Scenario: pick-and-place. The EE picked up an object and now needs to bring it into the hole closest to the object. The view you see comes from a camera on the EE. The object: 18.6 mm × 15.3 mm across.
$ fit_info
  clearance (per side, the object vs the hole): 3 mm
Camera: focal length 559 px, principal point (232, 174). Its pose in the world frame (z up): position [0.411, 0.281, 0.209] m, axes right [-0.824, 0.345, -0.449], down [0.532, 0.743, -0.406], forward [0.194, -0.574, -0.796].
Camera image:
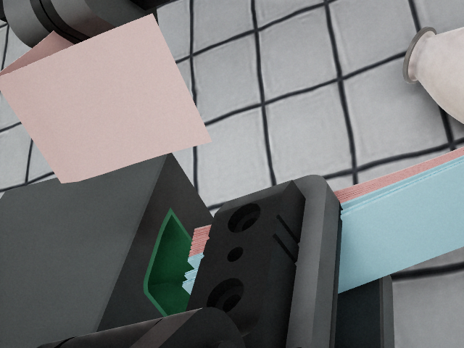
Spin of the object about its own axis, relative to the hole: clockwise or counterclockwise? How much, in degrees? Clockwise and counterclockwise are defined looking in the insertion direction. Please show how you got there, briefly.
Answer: Across its leading end, its midline runs from (186, 255) to (231, 304)
Matched to the hole, that would run from (186, 255) to (231, 304)
So it's rolled about 0°
=> 0 degrees
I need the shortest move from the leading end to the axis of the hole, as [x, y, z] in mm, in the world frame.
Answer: [-0.6, -1.4, -2.2]
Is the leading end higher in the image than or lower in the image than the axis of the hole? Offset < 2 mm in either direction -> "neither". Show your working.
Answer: Leading end at (209, 280), hole at (184, 281)
Gap along the axis ≈ 7.9 mm
Pushed straight in, it lands at (178, 285)
Its miss has a component of 3.0 px down in the image
Scale that way ≈ 4.47 px/mm
Offset = 3.0 / 4.47 = 0.7 mm
=> neither
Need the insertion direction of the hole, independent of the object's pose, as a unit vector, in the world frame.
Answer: [0.93, -0.38, 0.00]
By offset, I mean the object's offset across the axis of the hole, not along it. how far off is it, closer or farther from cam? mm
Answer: closer, 2.6 mm
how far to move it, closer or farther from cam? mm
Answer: farther, 2.6 mm
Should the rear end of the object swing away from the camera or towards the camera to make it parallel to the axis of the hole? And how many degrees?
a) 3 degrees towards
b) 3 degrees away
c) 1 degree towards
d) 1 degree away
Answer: b
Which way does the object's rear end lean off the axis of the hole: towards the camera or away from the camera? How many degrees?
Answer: towards, 3 degrees
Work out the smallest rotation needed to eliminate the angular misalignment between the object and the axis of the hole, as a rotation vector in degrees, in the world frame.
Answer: [-2, -5, -7]
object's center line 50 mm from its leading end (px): (435, 205)
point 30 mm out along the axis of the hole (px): (307, 262)
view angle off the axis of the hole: 60 degrees
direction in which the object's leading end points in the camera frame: [-0.84, 0.35, 0.41]
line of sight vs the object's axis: 60 degrees
